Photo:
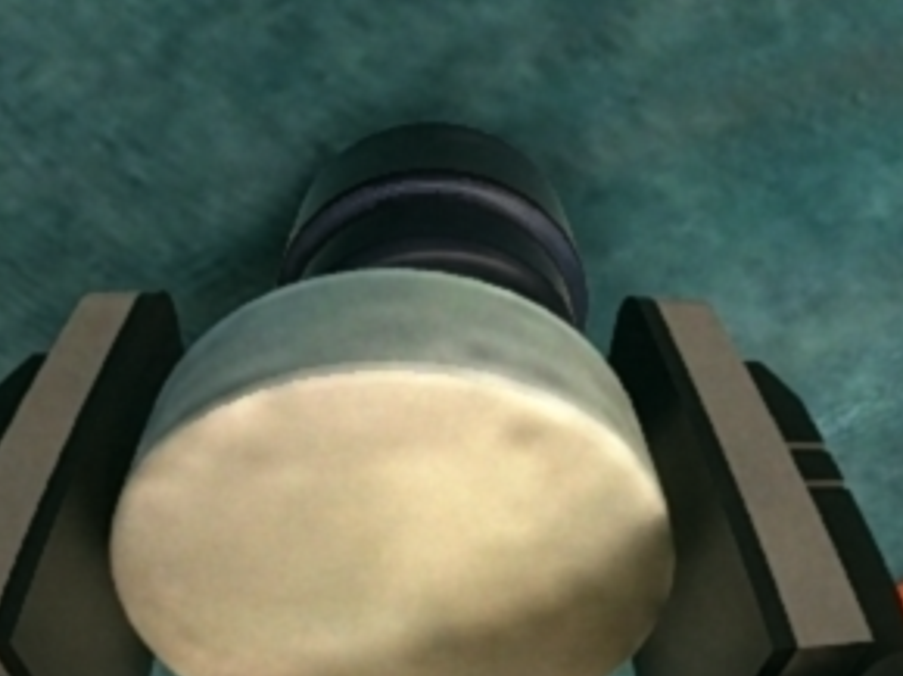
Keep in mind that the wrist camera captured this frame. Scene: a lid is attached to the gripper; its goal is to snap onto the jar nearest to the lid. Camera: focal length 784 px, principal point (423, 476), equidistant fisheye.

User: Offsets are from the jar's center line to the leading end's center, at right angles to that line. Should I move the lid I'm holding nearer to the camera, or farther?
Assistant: I should move it farther.
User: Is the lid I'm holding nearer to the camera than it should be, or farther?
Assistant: It's nearer than it should be.
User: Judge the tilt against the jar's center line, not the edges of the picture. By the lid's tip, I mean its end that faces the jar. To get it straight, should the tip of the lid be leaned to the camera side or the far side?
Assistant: Lean it 2.7° to the camera side.
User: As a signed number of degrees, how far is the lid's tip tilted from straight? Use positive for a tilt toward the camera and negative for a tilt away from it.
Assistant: -2.7°
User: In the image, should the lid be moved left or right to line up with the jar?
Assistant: Right
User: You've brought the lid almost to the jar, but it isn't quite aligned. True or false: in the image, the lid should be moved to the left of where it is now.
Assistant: False
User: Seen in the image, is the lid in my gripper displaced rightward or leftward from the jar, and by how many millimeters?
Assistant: Leftward, 3.3 mm
